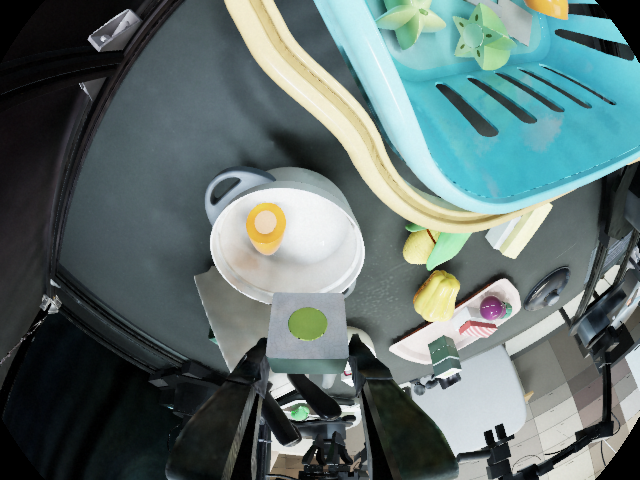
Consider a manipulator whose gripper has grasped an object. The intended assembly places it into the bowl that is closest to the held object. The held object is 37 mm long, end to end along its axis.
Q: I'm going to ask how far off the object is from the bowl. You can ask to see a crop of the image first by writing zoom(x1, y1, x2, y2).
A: zoom(110, 80, 500, 470)
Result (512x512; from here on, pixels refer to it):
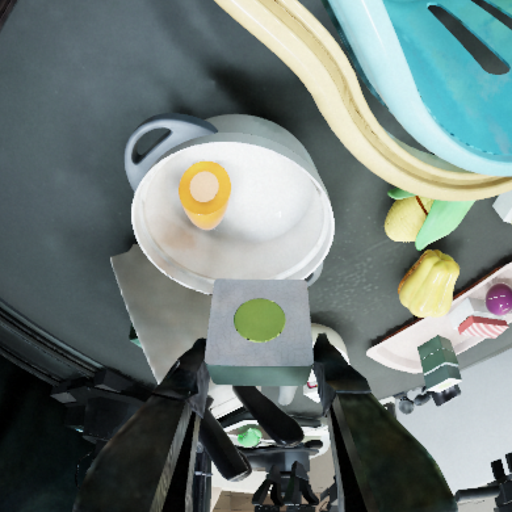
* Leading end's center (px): (260, 294)
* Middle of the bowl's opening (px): (230, 235)
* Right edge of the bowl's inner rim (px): (329, 243)
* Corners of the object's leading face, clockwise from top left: (214, 278), (306, 279), (302, 307), (220, 306)
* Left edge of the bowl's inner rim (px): (135, 225)
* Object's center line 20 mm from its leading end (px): (260, 336)
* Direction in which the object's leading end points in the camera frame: [-0.01, -0.65, 0.76]
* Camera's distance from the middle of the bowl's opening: 18.6 cm
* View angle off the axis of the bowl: 43 degrees
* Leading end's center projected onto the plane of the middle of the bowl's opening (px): (263, 215)

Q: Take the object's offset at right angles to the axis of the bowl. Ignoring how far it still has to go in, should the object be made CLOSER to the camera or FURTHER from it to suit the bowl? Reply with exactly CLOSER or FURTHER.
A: FURTHER

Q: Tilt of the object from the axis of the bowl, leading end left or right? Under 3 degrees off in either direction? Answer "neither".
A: neither

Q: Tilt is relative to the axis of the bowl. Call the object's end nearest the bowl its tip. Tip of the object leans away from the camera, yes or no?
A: No
